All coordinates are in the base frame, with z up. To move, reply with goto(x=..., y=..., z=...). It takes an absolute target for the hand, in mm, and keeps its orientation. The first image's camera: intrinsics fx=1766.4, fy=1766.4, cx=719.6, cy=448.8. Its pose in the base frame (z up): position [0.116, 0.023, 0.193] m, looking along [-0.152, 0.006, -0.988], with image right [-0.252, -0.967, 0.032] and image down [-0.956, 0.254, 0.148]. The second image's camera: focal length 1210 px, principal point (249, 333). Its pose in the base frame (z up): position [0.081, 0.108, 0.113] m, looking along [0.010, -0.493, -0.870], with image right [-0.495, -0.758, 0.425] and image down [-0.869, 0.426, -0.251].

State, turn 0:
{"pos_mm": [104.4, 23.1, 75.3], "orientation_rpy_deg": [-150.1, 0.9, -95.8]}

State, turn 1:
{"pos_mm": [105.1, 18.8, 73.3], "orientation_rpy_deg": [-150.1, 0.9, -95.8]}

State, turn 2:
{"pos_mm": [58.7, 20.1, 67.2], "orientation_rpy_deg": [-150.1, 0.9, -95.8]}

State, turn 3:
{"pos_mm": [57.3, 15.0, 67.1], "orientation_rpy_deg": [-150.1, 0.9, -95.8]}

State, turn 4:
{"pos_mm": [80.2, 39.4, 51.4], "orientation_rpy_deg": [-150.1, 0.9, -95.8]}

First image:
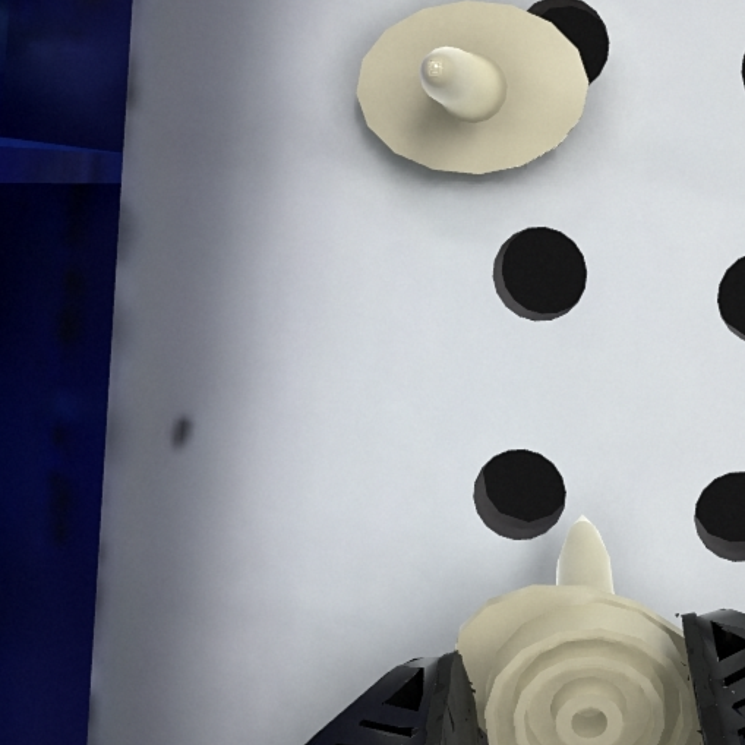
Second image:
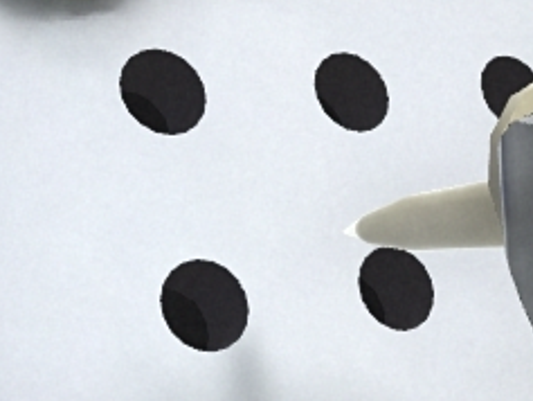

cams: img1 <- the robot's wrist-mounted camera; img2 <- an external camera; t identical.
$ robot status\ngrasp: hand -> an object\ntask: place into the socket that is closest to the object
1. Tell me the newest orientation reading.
[-150.1, 0.9, -95.8]

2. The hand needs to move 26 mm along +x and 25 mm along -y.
goto(x=106.2, y=14.4, z=51.4)
